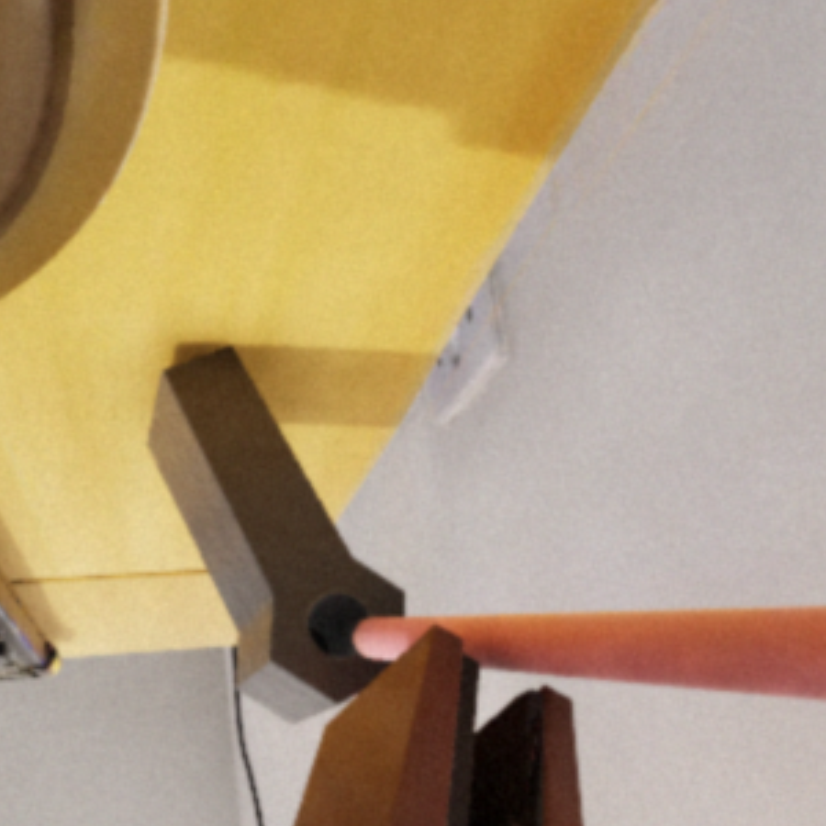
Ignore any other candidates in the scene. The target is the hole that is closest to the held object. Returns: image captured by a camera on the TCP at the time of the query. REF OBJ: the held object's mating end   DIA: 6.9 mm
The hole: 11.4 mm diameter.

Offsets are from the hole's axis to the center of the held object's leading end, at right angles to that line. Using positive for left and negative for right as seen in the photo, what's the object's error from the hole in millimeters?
-3.4 mm

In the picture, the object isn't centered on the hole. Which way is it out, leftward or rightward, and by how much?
Rightward, 3.4 mm

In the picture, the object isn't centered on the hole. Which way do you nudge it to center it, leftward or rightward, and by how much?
Leftward, 3.4 mm

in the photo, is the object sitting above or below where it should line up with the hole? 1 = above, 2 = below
2

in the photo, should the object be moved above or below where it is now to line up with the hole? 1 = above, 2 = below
1

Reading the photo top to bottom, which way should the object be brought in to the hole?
Toward the top

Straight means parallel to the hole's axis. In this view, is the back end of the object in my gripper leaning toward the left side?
No

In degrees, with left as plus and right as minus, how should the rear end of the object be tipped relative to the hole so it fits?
+4.3°

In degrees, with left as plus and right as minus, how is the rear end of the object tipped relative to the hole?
-4.3°

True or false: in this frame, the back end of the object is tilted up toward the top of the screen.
False

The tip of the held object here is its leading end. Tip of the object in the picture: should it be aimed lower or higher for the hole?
lower

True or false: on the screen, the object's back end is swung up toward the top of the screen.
False
